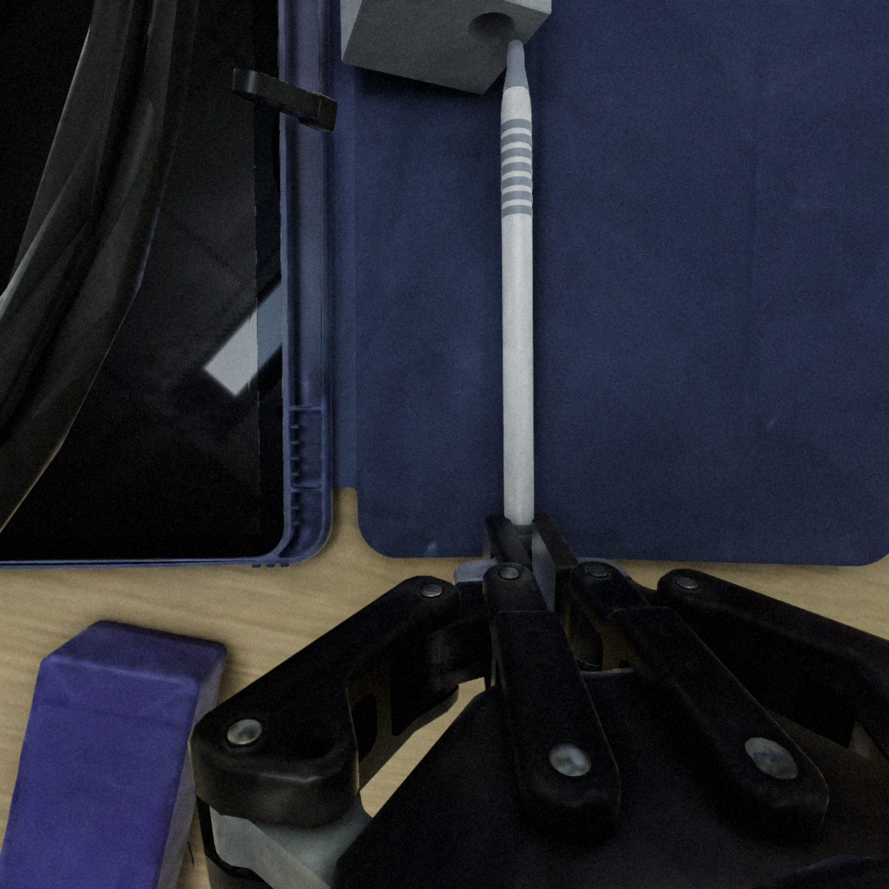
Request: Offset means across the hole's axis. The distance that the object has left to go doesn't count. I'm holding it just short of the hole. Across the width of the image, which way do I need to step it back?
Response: To the left.
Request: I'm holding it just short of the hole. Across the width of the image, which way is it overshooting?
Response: To the right.
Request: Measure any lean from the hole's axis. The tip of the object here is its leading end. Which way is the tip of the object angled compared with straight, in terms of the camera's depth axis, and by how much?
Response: Away from the camera, 2°
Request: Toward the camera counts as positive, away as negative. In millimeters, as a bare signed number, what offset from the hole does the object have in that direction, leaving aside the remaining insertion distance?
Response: -3.0
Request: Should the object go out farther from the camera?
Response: No
